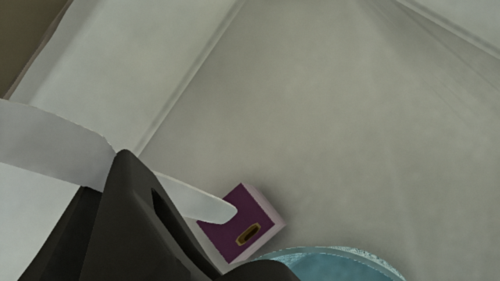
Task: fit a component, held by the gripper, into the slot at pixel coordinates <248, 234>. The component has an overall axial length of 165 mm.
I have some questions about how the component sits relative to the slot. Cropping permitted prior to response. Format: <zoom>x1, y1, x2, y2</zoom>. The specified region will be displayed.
<zoom>190, 180, 290, 280</zoom>
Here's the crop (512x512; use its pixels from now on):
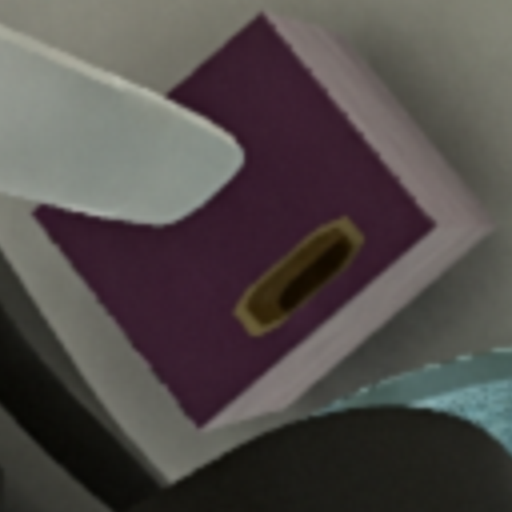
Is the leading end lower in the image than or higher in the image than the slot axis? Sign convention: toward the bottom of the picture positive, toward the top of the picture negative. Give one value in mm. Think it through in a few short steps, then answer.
Leading end at (208, 185), slot at (299, 276)
Gap along the axis ≈ 32.7 mm
Pushed straight in, it lands at (299, 188)
Its miss has a component of 88.1 px toward the top of the picture
Scale that way ≈ 10.93 px/mm
Offset = 88.1 / 10.93 = 8.1 mm
So: -8.1
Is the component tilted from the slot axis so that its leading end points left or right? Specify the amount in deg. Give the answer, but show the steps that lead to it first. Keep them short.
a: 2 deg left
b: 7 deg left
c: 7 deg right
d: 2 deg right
Leading end at (208, 185)
30 mm back along its center line: (53, 128)
If it were straight, that would be at (100, 182)
The difference has a component of 49.4 px left
At about 13.21 px/mm, that's 49.4 / 13.21 = 3.7 mm
Its tail end leans asin(3.7 / 30) = 7° that way, so its leading end points right
So: c
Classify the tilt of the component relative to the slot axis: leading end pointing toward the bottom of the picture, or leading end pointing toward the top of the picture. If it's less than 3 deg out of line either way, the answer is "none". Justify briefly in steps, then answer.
Leading end at (208, 185)
30 mm back along its center line: (53, 128)
If it were straight, that would be at (100, 182)
The difference has a component of 54.3 px toward the top of the picture
At about 13.91 px/mm, that's 54.3 / 13.91 = 3.9 mm
Its tail end leans asin(3.9 / 30) = 7° that way, so its leading end points toward the bottom of the picture
So: Down
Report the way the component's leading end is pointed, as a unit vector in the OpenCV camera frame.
[0.34, 0.26, 0.90]
